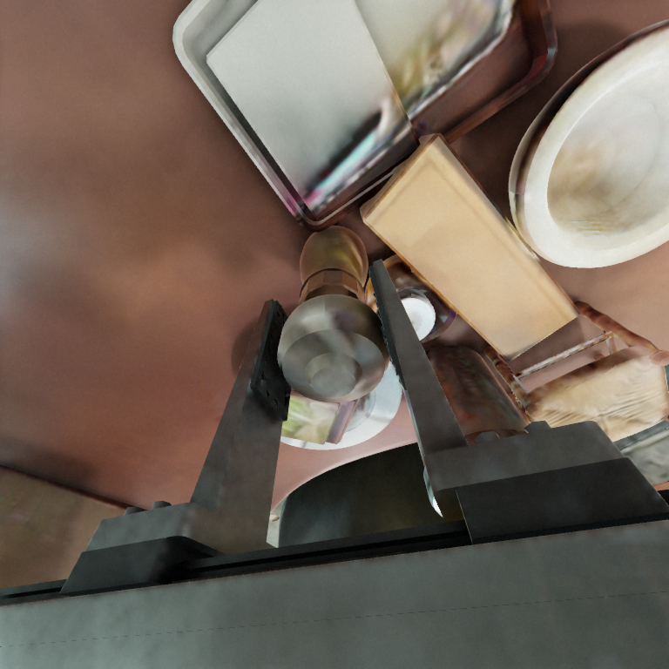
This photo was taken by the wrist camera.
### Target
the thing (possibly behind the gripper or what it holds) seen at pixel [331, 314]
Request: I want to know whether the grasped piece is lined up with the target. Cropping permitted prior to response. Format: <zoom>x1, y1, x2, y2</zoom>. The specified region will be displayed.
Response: <zoom>210, 190, 430, 410</zoom>
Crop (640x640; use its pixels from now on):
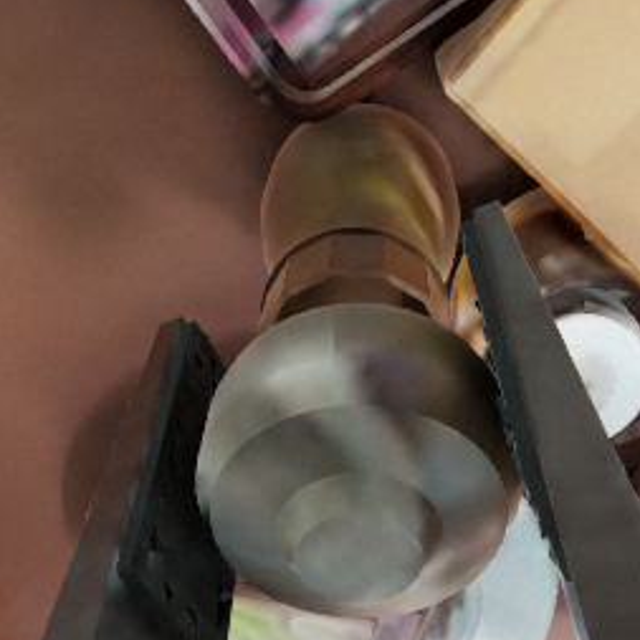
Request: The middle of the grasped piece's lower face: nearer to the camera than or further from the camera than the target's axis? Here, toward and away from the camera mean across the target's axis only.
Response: nearer
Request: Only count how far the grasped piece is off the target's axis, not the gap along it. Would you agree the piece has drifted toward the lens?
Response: Yes
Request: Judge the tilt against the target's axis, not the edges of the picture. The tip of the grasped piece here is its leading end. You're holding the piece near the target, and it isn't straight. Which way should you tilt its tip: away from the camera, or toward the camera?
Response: away
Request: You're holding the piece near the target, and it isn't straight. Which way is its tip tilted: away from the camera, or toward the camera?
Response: toward
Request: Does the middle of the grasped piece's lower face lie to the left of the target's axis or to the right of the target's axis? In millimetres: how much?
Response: right, 1 mm
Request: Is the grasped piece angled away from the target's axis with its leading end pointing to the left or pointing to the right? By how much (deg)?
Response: left, 1 deg
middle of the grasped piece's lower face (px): (359, 425)
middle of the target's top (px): (353, 360)
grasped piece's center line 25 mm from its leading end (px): (359, 553)
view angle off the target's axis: 28 deg
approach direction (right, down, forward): [0.01, -0.54, 0.84]
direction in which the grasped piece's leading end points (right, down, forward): [0.00, -0.62, 0.79]
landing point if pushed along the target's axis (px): (362, 320)
